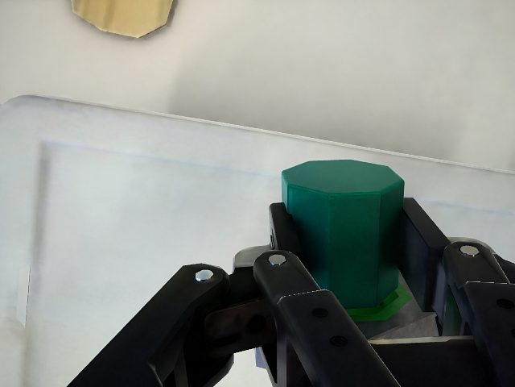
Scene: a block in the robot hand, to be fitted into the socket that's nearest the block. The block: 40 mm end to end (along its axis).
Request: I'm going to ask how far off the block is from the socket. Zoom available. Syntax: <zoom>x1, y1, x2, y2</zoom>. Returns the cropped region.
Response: <zoom>210, 137, 460, 387</zoom>
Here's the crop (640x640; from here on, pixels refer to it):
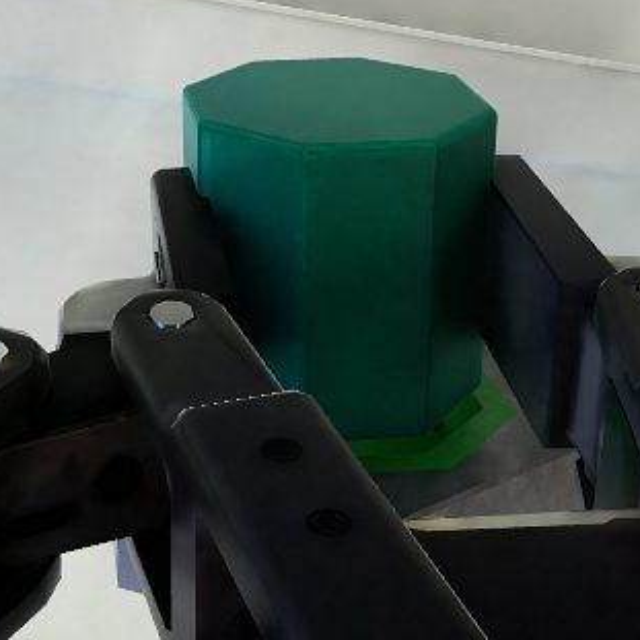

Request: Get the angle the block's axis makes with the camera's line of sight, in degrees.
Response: 60 degrees

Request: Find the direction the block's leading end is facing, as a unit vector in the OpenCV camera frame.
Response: [0.03, 0.94, 0.34]

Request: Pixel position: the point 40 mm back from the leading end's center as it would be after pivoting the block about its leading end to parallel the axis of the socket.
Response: (337, 88)

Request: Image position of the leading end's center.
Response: (328, 370)

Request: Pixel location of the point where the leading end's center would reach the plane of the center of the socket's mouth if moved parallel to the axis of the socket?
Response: (327, 392)

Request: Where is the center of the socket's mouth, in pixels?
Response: (327, 387)

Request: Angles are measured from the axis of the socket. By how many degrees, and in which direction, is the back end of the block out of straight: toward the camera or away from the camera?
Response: 5°, toward the camera

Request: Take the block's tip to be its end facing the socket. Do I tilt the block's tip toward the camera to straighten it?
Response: Yes.
